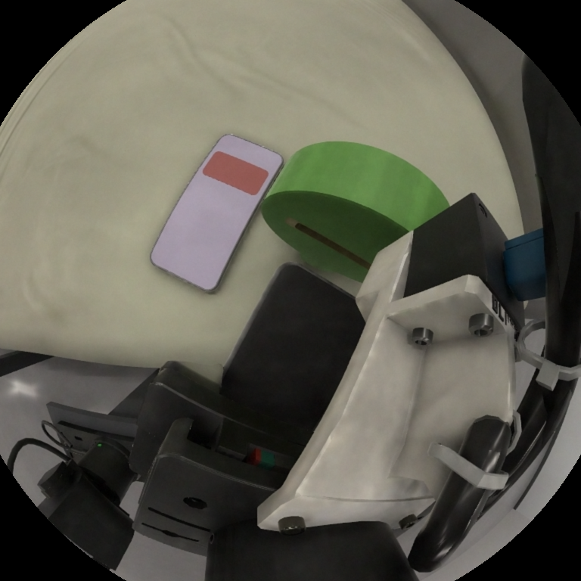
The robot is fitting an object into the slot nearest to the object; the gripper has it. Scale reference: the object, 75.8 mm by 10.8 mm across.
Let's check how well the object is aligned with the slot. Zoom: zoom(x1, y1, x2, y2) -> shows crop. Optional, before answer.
zoom(220, 170, 480, 430)
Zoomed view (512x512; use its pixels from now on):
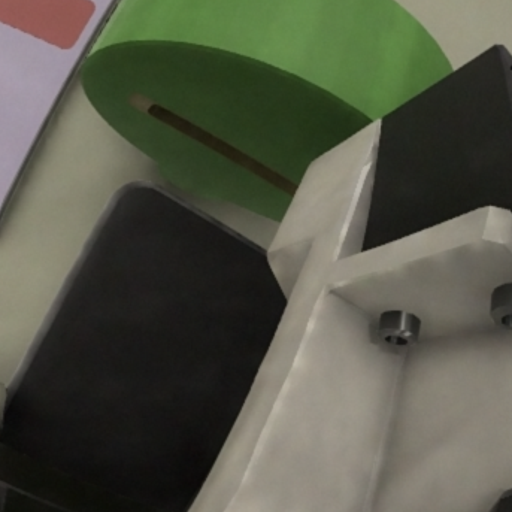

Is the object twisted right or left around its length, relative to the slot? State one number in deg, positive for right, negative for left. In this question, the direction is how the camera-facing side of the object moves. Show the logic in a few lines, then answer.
Across its leading end, its midline runs from [143, 177] to [296, 270]
Matched to the slot, that would run from [143, 177] to [296, 270]
So it's rolled about 0°
Final answer: 0

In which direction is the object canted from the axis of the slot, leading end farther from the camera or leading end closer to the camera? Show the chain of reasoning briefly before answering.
If it were straight, the object would be seen about 80° from end-on
It's seen about 77° from end-on
Its back end leans 80 - 77 = 3° closer to the camera, so its leading end points farther from the camera
Final answer: farther

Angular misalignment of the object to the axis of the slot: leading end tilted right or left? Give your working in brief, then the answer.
Leading end at [225, 226]
50 mm back along its center line: [154, 362]
If it were straight, that would be at [160, 363]
The difference has a component of 5.8 px left
At about 3.07 px/mm, that's 5.8 / 3.07 = 1.9 mm
Its back end leans asin(1.9 / 50) = 2° that way, so its leading end points right
Final answer: right

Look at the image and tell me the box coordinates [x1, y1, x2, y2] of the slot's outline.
[145, 102, 345, 217]

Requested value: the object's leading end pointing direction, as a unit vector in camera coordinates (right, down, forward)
[0.47, -0.87, 0.12]

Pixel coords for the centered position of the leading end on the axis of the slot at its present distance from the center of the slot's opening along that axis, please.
[224, 223]

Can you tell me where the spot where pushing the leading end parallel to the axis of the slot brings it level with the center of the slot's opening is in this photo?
[250, 168]
